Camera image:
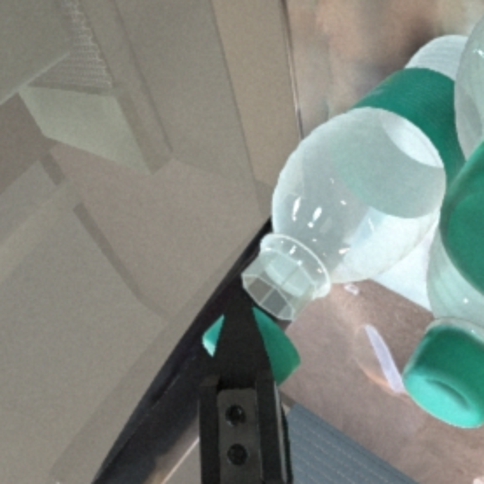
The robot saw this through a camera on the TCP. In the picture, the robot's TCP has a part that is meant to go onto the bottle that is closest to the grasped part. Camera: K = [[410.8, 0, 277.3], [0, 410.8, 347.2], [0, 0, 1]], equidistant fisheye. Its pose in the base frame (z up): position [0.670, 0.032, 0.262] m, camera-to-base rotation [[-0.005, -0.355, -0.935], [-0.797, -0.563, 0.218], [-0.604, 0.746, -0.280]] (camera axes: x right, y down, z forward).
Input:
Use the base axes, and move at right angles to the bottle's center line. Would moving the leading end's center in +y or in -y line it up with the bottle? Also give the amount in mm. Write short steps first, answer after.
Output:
Move right ≈ -8.3 mm, along [-0.30, -0.96, 0.00]
Move away from the camera ≈ 3.7 mm, along [-0.96, 0.30, 0.00]
y: -8.3 × -0.96 + 3.7 × 0.3 = 9.1 mm
So: +y, 9.1 mm

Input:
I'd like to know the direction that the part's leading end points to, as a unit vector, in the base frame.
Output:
[-0.01, -0.09, -1.00]

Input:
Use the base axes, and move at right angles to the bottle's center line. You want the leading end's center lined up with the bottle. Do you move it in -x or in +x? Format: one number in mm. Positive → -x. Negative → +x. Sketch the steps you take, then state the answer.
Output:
Move right ≈ -8.3 mm, along [-0.30, -0.96, 0.00]
Move away from the camera ≈ 3.7 mm, along [-0.96, 0.30, 0.00]
x: -8.3 × -0.3 + 3.7 × -0.96 = -1.1 mm
So: +1.1

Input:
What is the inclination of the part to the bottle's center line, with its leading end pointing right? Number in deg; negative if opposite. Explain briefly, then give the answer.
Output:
Leading end at (267, 334)
10 mm back along its center line: (247, 354)
If it were straight, that would be at (249, 355)
The difference has a component of 2.5 px left
At about 2.94 px/mm, that's 2.5 / 2.94 = 0.9 mm
Its back end leans asin(0.9 / 10) = 5° that way, so its leading end points right
So: +5

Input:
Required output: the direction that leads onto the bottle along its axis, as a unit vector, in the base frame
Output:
[0.00, 0.00, -1.00]

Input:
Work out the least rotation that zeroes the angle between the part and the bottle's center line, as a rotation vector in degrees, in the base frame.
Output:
[5, -1, 0]

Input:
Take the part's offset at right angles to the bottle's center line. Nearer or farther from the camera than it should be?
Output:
nearer

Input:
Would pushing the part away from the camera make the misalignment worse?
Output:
No
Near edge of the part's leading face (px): (277, 324)
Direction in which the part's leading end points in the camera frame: [0.67, -0.69, 0.27]
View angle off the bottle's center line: 69°
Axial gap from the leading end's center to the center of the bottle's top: 11.7 mm
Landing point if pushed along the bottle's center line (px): (288, 309)
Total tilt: 5°
